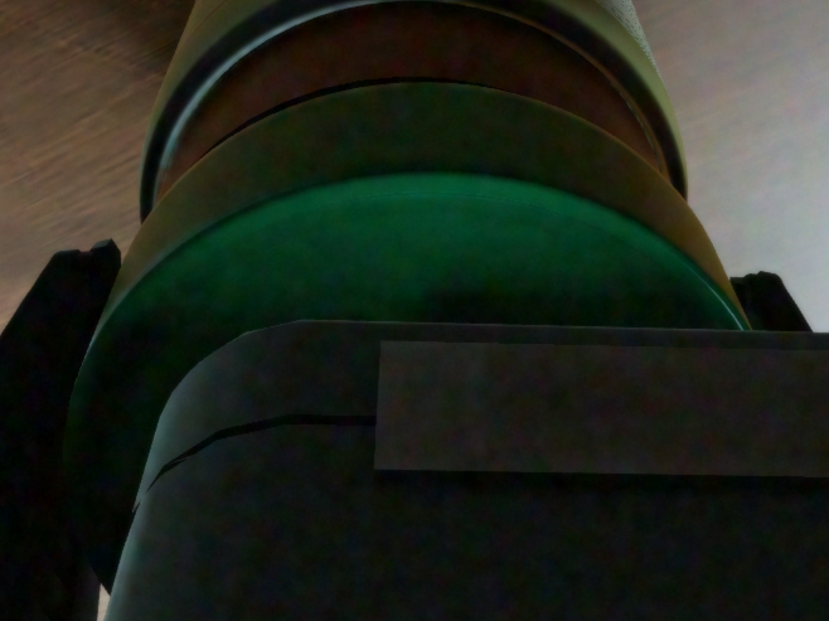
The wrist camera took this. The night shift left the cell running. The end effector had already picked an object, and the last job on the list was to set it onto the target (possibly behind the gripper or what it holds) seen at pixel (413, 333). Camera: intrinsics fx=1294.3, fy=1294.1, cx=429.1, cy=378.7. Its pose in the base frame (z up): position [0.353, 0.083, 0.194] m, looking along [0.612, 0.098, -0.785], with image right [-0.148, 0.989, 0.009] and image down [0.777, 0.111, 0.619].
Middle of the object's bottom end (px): [421, 379]
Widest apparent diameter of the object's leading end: 630 px
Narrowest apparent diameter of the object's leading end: 524 px
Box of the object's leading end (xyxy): [105, 83, 735, 606]
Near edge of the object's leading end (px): [421, 80]
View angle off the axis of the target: 36 degrees
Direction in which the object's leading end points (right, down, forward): [-0.02, -0.56, 0.83]
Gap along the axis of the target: 0.37 cm
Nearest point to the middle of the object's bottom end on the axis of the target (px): [413, 354]
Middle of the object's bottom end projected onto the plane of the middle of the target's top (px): [421, 358]
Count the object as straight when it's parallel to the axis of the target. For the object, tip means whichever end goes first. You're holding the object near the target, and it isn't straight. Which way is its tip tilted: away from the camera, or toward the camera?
away
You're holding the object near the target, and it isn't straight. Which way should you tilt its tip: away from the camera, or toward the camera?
toward
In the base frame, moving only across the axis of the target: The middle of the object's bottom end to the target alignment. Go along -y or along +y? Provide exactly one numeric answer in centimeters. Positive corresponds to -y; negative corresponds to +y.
0.14
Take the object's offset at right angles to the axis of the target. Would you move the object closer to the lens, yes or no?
Yes
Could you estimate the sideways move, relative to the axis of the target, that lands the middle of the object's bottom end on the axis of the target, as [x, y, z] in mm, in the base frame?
[-3.3, -1.4, 0.0]
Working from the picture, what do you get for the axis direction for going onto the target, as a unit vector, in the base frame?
[0.00, 0.00, -1.00]
